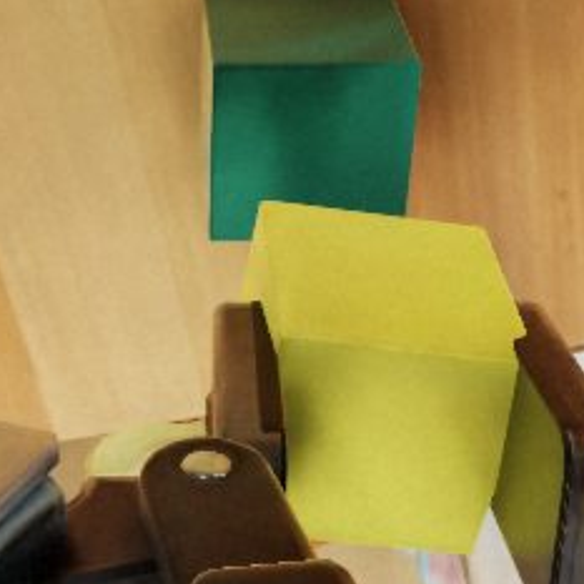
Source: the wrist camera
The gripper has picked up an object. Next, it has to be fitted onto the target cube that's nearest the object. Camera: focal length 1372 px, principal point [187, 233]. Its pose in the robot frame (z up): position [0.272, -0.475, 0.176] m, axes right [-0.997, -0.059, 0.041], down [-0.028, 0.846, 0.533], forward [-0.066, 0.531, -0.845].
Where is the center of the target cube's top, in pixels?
[312, 156]

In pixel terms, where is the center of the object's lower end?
[348, 305]

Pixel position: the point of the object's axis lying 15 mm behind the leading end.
[364, 375]

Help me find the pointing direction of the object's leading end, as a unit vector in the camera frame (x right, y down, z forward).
[-0.03, -0.53, 0.85]

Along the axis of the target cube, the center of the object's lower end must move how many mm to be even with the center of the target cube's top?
26.7 mm

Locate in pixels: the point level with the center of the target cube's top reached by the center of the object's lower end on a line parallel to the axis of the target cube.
[323, 200]

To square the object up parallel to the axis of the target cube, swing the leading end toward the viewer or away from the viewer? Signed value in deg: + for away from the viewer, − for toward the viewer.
-1

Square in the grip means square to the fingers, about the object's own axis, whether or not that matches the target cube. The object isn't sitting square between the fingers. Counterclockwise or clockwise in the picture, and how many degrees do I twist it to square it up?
Counterclockwise, 8°

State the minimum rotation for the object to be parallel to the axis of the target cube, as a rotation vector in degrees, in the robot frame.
[0, -1, 0]

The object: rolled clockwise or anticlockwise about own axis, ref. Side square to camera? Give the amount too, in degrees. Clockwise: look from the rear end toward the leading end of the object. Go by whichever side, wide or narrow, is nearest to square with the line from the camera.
23° clockwise

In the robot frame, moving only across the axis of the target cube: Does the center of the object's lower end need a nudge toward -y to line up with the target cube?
Yes

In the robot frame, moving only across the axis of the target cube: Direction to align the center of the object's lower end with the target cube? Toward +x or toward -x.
+x

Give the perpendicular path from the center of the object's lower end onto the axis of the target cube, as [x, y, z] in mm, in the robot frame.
[2.4, -7.2, 0.0]

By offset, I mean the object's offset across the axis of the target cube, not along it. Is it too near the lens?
No

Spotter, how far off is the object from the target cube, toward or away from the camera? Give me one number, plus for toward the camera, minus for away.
-7.6 mm

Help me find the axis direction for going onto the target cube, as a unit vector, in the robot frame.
[0.00, 0.00, -1.00]

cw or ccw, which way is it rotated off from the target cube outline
cw

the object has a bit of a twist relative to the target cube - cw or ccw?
cw

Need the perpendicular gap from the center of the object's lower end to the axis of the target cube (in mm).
7.6

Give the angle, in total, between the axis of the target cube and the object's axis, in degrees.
1
